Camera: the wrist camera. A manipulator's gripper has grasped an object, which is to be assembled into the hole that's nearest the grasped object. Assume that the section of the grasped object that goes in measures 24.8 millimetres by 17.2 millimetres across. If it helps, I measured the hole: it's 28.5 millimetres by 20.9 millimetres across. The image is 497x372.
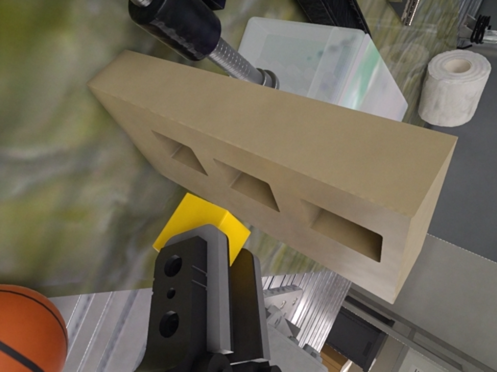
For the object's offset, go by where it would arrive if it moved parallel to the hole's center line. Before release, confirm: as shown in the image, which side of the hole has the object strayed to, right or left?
Left

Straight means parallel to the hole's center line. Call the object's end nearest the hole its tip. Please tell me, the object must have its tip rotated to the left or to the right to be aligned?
To the right.

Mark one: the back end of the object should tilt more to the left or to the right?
left

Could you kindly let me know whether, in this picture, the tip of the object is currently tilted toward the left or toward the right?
The tip is tilted toward the left.

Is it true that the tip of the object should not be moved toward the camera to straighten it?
Yes
